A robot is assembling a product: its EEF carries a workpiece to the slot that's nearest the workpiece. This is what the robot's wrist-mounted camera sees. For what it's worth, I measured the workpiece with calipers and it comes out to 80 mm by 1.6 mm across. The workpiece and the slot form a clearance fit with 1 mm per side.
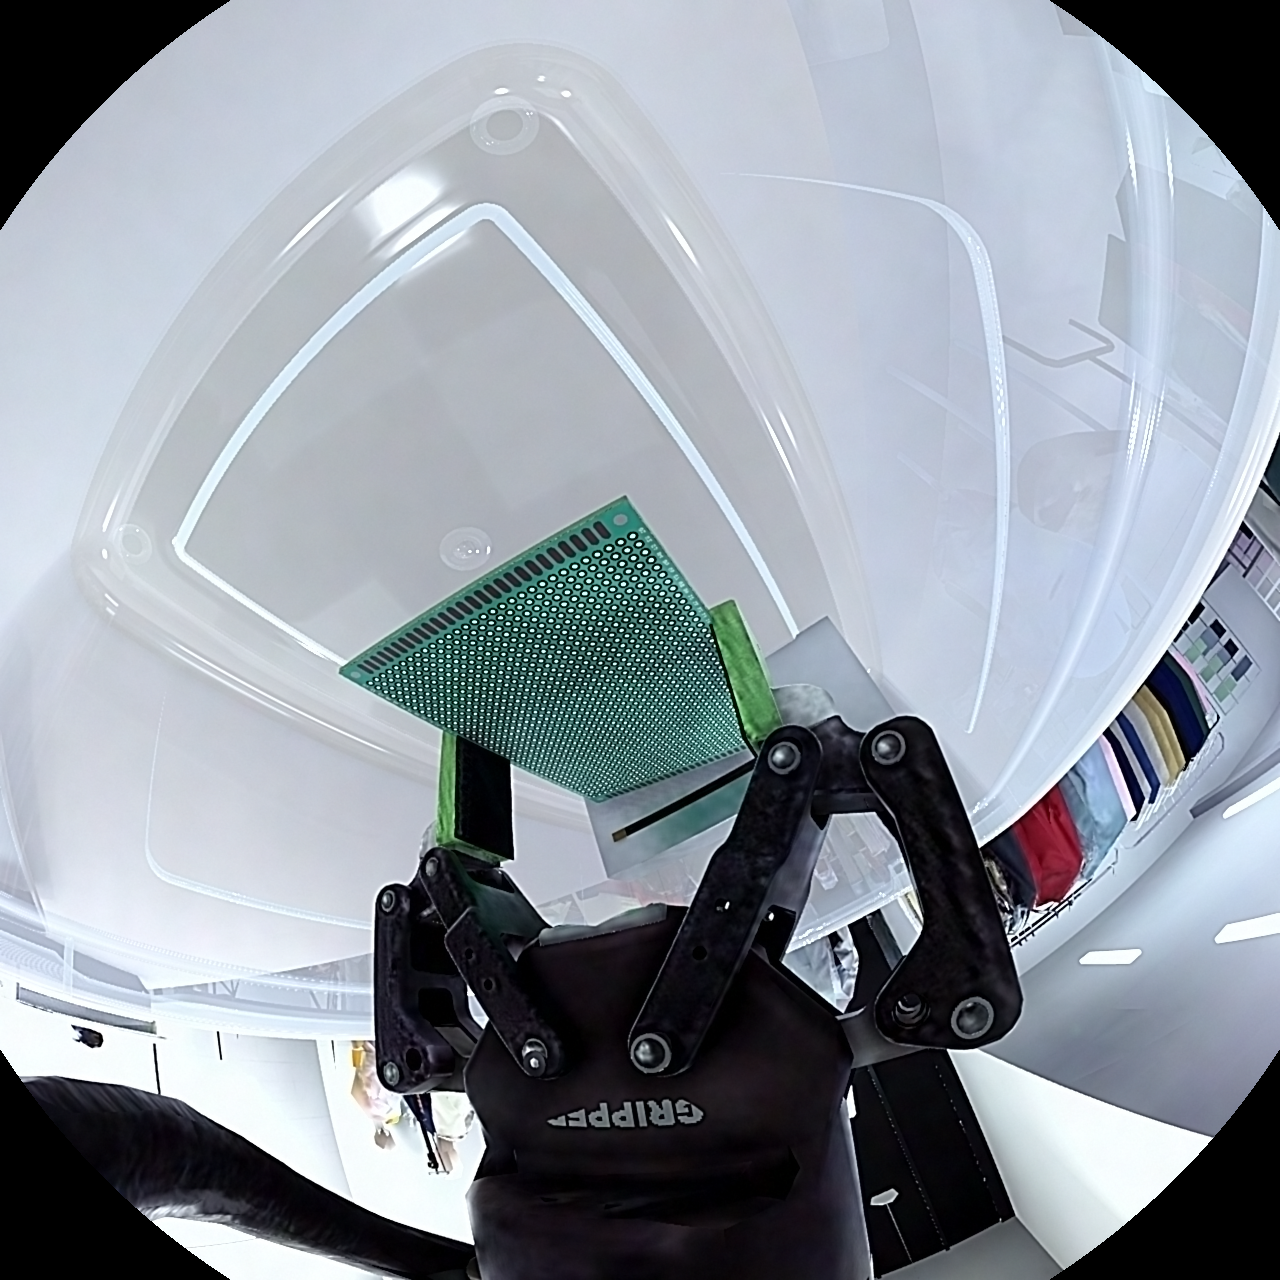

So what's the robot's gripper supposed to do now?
Twist the workpiece 9° counterclockwise, as seen from its tail end. Move the workpiece 6.1 mm right and 4.9 mm down in the image. Then guide it straight in.
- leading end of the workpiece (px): [688, 769]
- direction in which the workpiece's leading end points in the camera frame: [0.46, 0.47, 0.75]
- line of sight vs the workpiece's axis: 28°
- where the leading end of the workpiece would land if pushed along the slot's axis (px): [698, 776]
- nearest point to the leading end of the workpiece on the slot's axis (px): [704, 779]
